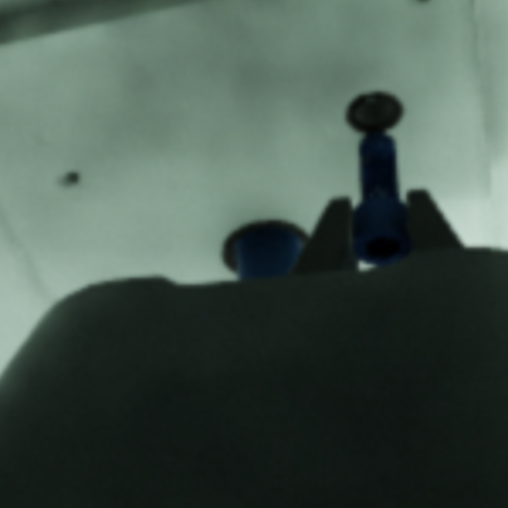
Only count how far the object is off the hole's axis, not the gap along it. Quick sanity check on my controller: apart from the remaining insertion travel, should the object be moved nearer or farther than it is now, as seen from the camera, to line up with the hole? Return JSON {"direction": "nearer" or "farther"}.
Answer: {"direction": "nearer"}
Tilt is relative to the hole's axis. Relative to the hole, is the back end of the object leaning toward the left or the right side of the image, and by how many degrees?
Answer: Toward the left side, 7 degrees
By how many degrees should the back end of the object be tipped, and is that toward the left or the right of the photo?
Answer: 7°, toward the right.
